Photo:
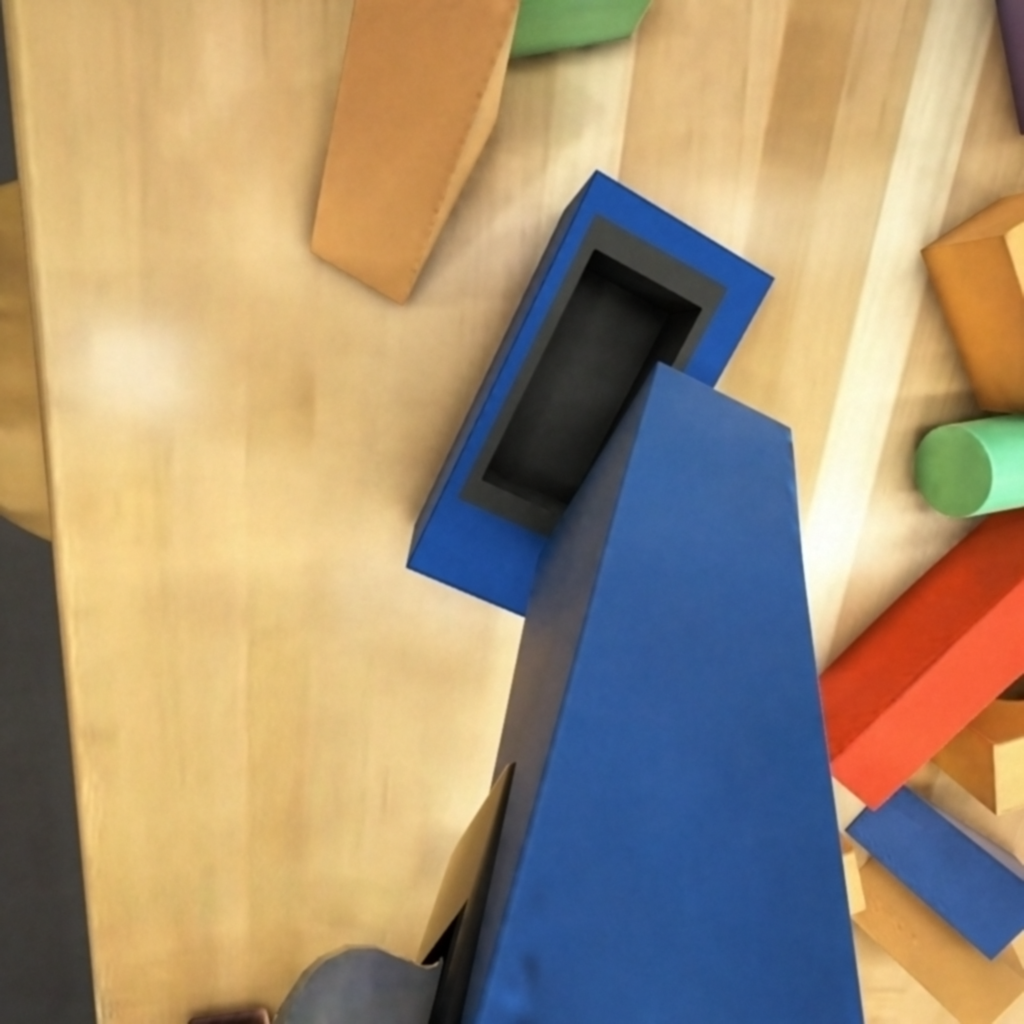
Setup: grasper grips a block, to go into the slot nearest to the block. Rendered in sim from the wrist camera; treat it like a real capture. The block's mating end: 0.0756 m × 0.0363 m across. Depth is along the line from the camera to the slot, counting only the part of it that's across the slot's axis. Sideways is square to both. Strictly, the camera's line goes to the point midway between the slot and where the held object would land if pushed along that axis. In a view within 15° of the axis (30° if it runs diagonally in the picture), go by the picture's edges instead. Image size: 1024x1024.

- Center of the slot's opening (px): (589, 395)
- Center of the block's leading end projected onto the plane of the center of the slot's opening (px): (620, 479)
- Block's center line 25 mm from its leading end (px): (635, 554)

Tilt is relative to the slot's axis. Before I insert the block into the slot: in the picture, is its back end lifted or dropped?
Dropped

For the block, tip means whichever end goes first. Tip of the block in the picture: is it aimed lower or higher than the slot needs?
higher

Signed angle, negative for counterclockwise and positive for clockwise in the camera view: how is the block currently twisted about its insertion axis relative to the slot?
-2°

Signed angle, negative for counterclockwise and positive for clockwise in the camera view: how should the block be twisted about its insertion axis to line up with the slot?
2°
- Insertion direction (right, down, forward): [-0.10, -0.26, 0.96]
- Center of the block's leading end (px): (647, 499)
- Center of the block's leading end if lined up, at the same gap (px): (613, 403)

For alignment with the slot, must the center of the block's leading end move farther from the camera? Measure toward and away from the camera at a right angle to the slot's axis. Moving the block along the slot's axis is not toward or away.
No

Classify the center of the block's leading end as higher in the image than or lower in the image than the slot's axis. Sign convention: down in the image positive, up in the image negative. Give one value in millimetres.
18.3

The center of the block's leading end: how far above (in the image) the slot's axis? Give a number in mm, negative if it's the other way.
-18.3
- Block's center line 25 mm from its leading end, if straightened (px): (680, 523)

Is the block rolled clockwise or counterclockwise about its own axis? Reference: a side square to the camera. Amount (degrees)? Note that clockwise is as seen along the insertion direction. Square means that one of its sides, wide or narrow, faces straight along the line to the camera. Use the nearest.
20° clockwise

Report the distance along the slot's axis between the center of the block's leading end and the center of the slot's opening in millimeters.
Unclear from nearly end-on: about 17 to 37 mm. A look from the side would settle it.

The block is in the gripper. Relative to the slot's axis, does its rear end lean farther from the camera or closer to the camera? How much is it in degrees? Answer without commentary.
11° closer

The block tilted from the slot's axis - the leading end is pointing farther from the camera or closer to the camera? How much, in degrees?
11° farther
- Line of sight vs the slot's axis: 14°
